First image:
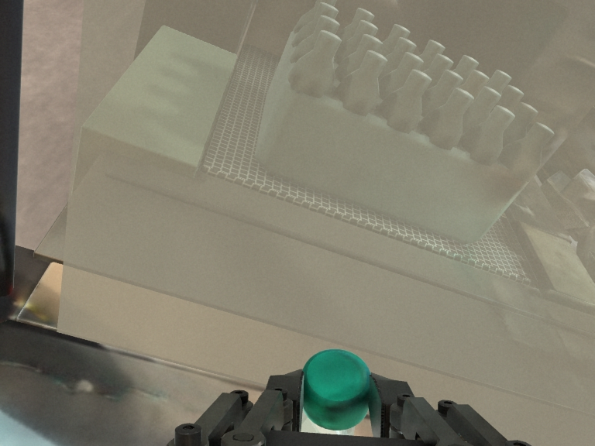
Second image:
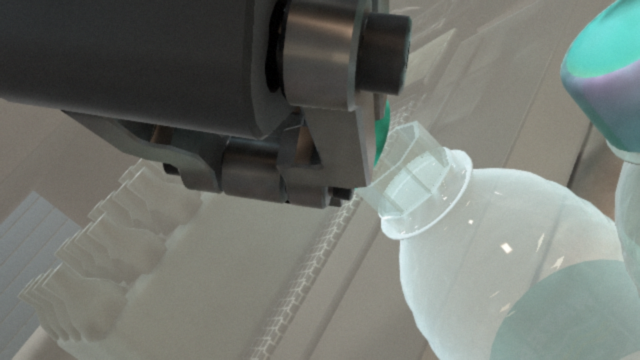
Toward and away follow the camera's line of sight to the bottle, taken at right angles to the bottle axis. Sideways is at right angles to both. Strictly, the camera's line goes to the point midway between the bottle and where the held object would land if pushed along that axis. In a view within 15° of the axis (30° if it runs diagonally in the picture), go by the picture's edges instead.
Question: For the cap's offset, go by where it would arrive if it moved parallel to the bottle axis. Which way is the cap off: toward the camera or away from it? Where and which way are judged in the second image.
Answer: Away from the camera, 1.3 mm.
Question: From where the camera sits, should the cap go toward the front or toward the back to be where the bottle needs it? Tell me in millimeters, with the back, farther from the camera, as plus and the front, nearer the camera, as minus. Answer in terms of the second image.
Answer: -1.3 mm
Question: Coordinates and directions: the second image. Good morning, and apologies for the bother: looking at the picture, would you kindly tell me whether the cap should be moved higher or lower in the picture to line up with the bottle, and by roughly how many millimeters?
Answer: Higher, by 3.3 mm
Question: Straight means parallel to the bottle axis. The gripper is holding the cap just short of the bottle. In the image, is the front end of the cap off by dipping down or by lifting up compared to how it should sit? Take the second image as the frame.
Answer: up
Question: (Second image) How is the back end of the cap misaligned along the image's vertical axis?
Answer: Tilted down
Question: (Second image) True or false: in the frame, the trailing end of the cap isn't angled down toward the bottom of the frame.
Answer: False
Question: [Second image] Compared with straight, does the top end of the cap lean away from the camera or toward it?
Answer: toward
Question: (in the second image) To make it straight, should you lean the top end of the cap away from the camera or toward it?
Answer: away
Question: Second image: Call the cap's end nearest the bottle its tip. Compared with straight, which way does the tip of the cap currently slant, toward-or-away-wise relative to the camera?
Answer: Away from the camera
